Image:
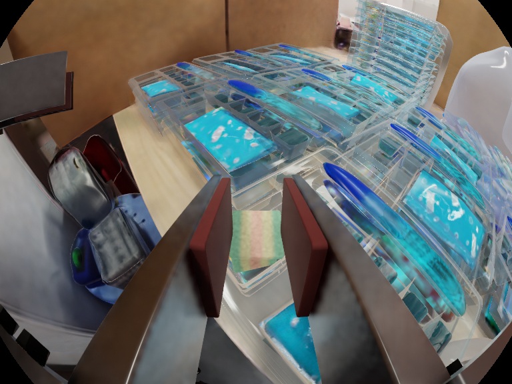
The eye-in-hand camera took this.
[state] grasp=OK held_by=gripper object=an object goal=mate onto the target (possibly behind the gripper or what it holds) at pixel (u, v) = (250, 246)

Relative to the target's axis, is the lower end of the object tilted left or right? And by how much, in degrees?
0 degrees
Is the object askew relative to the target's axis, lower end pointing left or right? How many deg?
0 degrees
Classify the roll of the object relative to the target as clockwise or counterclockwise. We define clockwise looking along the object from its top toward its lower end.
Clockwise
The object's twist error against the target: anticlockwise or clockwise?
The twist error is clockwise.
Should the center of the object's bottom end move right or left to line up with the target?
Left
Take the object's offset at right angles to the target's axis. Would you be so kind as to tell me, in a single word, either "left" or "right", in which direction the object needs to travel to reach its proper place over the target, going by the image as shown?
left
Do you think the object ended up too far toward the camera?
Yes
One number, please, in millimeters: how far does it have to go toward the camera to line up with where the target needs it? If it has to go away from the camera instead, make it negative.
-2 mm
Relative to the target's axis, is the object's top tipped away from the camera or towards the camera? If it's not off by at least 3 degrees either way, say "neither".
neither
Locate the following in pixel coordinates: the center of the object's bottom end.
(256, 235)
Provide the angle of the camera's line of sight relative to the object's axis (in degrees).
27 degrees
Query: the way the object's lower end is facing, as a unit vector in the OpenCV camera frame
[-0.01, 0.63, 0.77]
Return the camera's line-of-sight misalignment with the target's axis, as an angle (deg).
24 degrees
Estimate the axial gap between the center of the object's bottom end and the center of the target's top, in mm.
16 mm
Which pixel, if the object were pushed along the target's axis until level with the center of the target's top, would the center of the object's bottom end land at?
(256, 250)
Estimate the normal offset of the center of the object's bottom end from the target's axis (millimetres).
3 mm
